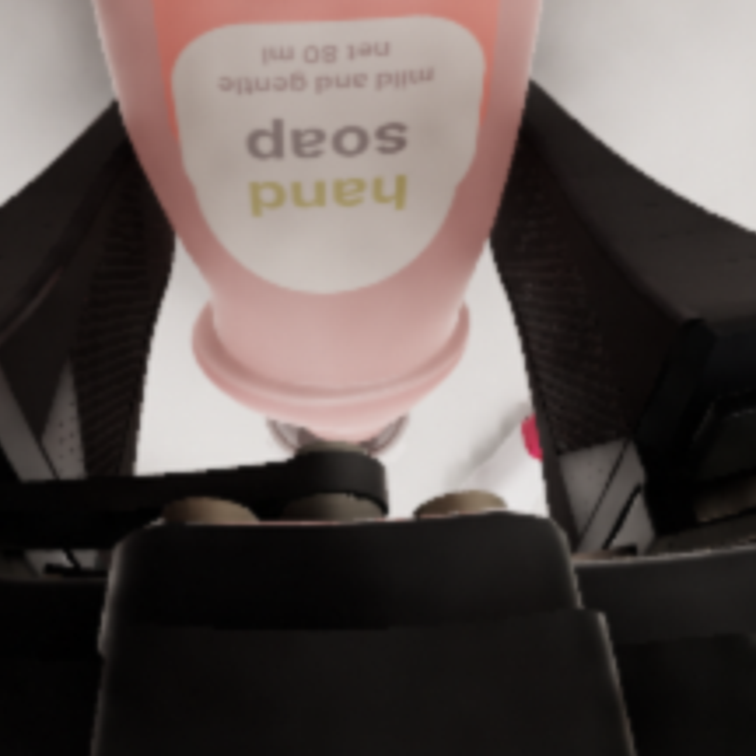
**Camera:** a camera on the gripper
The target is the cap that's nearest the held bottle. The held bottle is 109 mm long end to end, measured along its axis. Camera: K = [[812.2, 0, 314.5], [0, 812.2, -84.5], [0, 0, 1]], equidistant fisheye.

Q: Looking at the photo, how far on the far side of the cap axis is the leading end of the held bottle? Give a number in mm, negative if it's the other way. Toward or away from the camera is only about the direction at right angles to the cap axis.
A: -1.3
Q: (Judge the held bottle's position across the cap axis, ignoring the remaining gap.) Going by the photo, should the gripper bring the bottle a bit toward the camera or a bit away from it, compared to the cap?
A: A bit away from the camera, 1.3 mm.
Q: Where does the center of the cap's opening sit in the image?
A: (337, 406)
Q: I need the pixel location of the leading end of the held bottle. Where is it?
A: (345, 402)
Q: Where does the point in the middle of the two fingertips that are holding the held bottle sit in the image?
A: (326, 127)
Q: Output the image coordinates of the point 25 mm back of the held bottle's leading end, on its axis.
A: (346, 324)
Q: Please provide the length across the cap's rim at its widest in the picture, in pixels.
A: 125
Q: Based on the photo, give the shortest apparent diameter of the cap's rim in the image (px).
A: 98
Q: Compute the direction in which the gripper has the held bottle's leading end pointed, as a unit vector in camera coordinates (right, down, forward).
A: [0.02, 0.92, 0.38]
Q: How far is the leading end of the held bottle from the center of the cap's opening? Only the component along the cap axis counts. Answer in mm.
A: 3.4 mm
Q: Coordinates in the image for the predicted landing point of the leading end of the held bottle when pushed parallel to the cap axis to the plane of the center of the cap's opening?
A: (345, 411)
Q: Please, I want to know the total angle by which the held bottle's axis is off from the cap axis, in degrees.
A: 0.8
